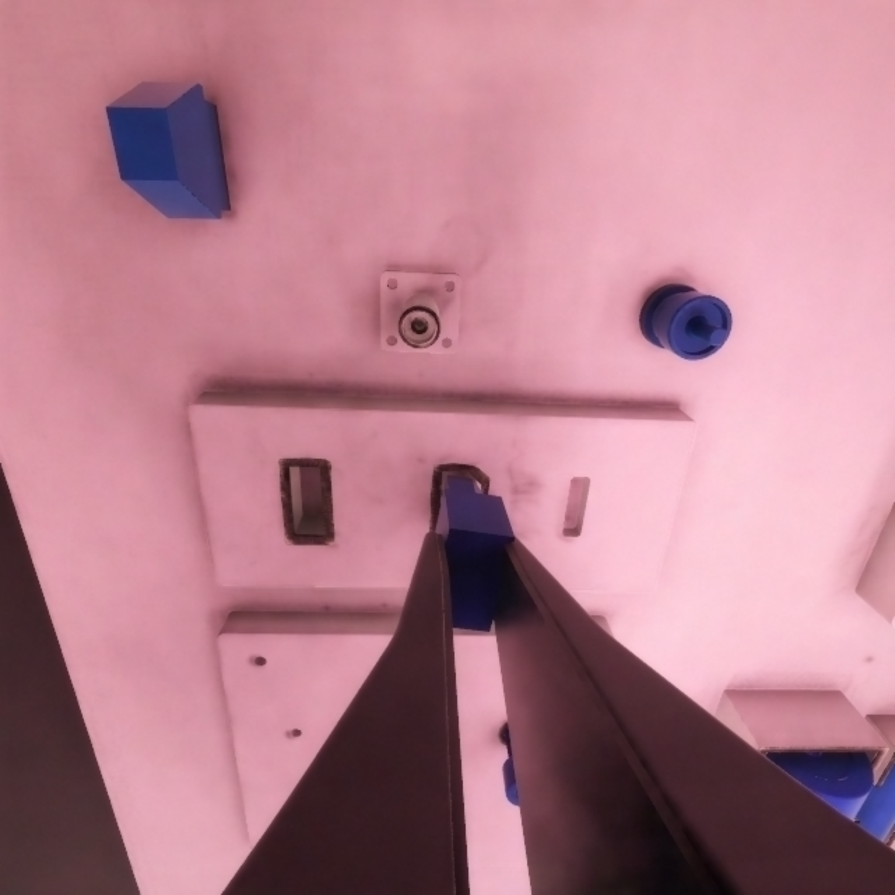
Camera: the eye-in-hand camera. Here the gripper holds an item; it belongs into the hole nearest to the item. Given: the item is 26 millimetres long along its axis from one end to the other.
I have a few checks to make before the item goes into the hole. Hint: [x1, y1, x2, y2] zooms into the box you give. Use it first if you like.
[360, 410, 590, 640]
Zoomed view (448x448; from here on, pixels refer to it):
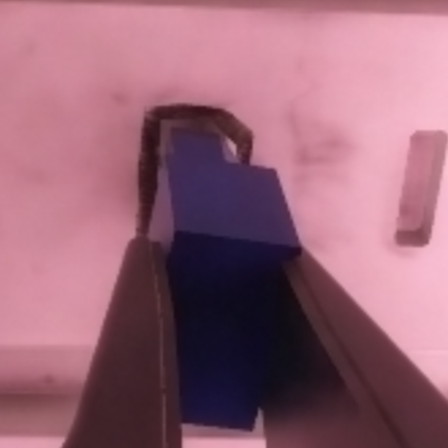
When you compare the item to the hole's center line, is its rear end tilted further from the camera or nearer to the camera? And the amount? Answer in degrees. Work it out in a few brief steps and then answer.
Leading end at (193, 198)
20 mm back along its center line: (209, 296)
If it were straight, that would be at (205, 303)
The difference has a component of 6.6 px nearer to the camera
At about 8.26 px/mm, that's 6.6 / 8.26 = 0.8 mm
Its rear end leans asin(0.8 / 20) = 2° that way, so its leading end points further from the camera
Answer: 2° nearer
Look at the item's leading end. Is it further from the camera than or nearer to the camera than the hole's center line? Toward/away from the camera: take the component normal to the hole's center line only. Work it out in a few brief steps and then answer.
Leading end at (193, 198), hole at (196, 185)
Gap along the axis ≈ 8.5 mm
Pushed straight in, it lands at (189, 163)
Its miss has a component of 22.7 px nearer to the camera
Scale that way ≈ 6.95 px/mm
Offset = 22.7 / 6.95 = 3.3 mm
Answer: nearer
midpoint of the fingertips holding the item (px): (202, 260)
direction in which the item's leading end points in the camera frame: [-0.06, -0.37, 0.93]
